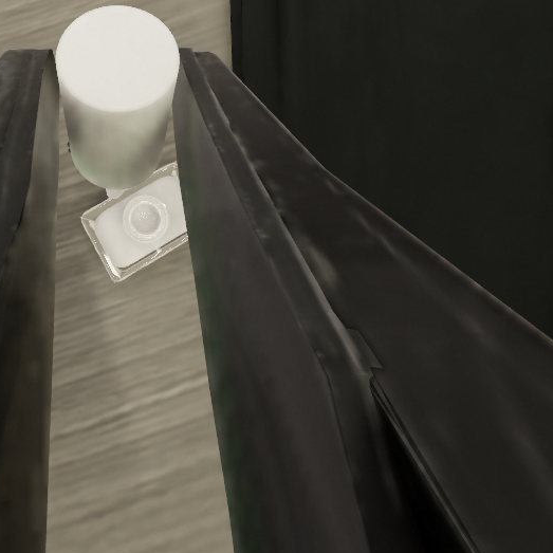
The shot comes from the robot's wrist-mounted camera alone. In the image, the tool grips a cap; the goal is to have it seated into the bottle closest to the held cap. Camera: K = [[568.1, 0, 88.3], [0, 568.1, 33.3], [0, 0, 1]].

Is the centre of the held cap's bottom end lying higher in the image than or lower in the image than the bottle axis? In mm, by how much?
Higher, 4.3 mm
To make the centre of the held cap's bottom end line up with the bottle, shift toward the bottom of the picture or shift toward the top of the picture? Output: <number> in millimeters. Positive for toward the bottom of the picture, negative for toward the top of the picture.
4.3
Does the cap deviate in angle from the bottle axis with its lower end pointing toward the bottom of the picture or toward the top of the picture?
Down
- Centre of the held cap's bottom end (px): (115, 193)
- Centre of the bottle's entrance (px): (145, 218)
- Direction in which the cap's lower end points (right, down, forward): [0.04, 0.55, 0.84]
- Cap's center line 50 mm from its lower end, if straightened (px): (92, 166)
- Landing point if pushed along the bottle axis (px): (121, 201)
